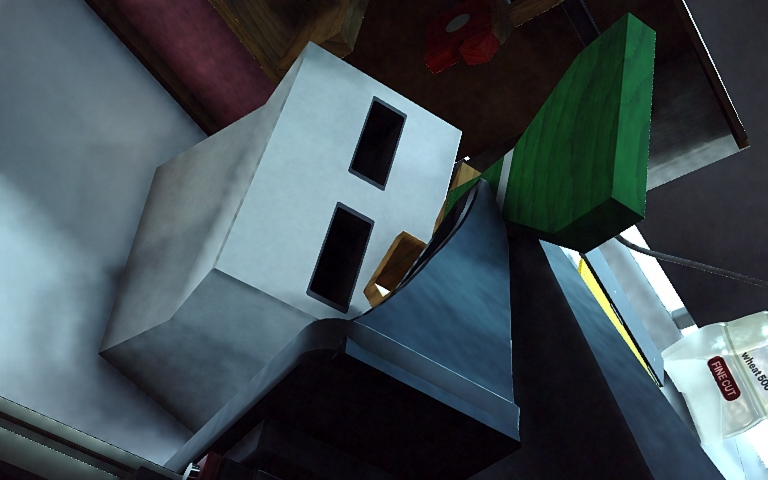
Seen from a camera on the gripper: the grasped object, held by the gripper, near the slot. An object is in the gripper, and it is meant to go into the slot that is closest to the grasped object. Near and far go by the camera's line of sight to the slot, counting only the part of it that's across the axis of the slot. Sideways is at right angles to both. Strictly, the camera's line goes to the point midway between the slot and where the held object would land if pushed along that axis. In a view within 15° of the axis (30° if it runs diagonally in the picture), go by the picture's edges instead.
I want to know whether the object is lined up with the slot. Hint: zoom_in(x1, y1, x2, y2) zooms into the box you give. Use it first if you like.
zoom_in(240, 60, 630, 450)
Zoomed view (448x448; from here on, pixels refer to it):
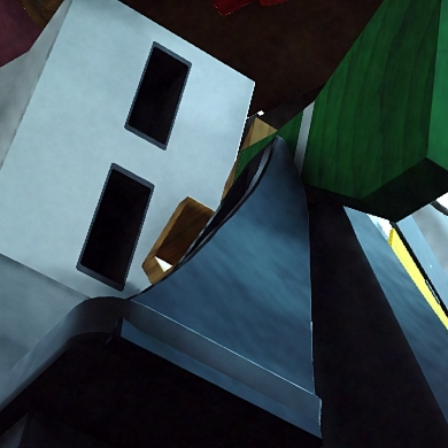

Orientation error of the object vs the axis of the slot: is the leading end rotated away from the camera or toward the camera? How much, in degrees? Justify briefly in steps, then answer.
If it were straight, the object would be seen about 37° from end-on
It's seen about 38° from end-on
Its back end leans 38 - 37 = 1° away from the camera, so its leading end points toward the camera
=> Toward, 1°

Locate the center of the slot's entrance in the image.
(117, 225)

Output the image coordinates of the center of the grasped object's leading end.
(155, 273)

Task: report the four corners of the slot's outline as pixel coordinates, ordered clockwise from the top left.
(112, 168), (151, 189), (121, 285), (79, 264)

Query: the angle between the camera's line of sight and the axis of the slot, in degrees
37°

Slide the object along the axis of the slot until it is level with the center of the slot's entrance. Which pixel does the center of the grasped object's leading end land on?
(148, 278)
